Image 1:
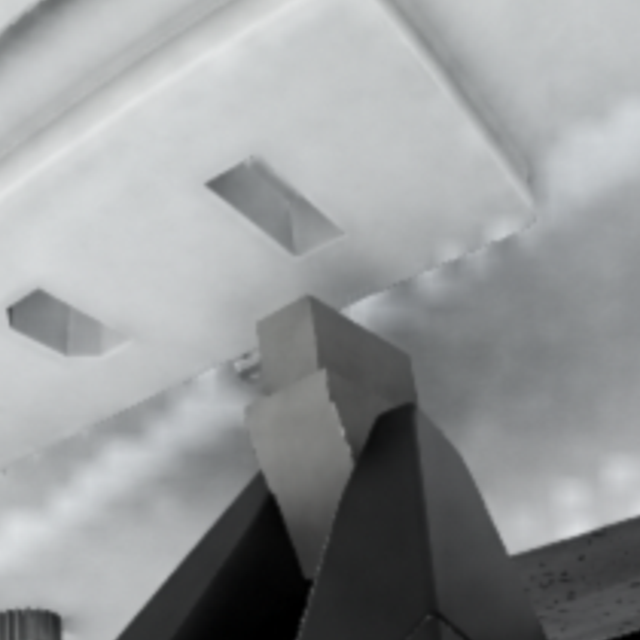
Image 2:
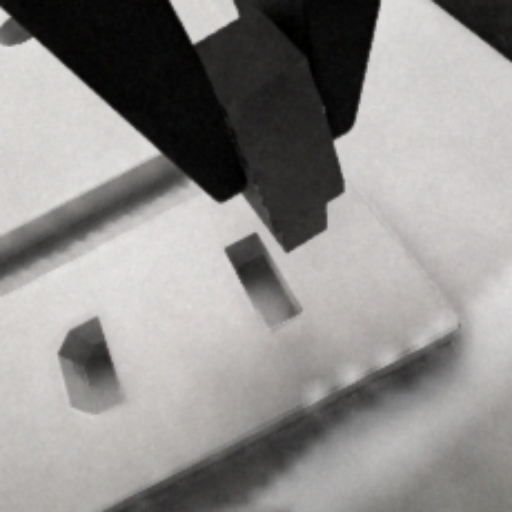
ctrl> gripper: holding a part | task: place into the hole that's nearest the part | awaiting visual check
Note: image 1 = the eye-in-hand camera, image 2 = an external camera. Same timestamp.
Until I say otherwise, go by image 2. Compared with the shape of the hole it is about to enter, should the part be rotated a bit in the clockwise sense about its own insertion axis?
Yes
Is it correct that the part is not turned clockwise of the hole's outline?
Yes
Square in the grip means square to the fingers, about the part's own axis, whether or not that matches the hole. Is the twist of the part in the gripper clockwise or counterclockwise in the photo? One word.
counterclockwise
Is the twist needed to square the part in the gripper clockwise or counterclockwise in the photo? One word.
clockwise
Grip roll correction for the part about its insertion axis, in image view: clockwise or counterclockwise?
clockwise
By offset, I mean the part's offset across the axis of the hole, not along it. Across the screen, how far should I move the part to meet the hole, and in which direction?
5.5 mm to the left
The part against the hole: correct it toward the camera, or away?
toward the camera
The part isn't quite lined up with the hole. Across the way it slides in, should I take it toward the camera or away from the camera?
toward
